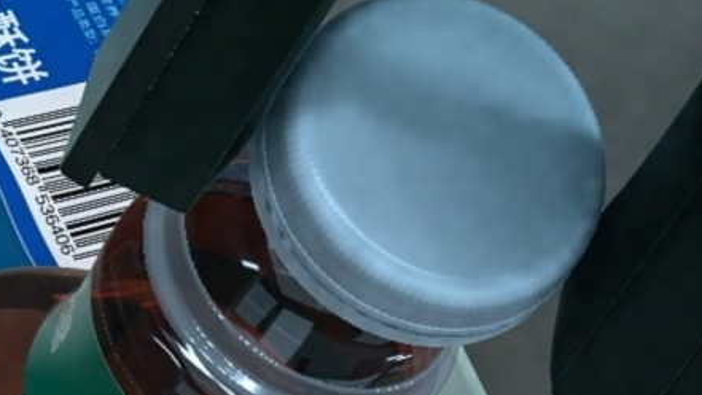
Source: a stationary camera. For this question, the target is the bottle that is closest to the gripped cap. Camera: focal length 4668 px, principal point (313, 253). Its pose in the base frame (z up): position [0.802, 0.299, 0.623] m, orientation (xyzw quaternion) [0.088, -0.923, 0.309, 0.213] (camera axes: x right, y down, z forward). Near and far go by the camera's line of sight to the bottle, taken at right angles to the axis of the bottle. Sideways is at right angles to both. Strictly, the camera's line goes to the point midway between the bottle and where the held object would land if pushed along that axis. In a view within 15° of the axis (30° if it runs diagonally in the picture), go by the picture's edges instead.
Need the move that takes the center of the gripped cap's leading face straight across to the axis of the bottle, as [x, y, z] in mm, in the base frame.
[3.3, 0.6, 0.0]

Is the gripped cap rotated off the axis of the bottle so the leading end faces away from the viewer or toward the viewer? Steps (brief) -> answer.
If it were straight, the gripped cap would be seen about 46° from end-on
It's seen about 31° from end-on
Its top leans 46 - 31 = 15° toward the viewer, so its leading end points away from the viewer
Answer: away

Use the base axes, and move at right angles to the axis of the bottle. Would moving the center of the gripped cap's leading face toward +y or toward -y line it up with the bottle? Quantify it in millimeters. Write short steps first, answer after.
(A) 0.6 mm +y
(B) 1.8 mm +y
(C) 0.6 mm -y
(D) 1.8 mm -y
Move to the right ≈ -2.6 mm, along [-0.87, 0.49, 0.00]
Move away from the viewer ≈ -2.2 mm, along [-0.49, -0.87, 0.00]
y: -2.6 × 0.49 + -2.2 × -0.87 = 0.6 mm
Answer: A

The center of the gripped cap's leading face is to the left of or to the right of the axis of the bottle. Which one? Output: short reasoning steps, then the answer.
Leading end at (414, 182), bottle at (359, 211)
Gap along the axis ≈ 7.1 mm
Pushed straight on, it lands at (385, 215)
Its miss has a component of 22.5 px to the right
Scale that way ≈ 8.72 px/mm
Offset = 22.5 / 8.72 = 2.6 mm
Answer: right

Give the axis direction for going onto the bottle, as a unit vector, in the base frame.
[0.00, 0.00, -1.00]

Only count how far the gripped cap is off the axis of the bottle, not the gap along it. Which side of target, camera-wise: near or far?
Far.

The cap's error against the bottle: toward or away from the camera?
Away
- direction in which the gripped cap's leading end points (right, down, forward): [-0.33, 0.37, 0.87]
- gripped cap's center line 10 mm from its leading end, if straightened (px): (455, 134)
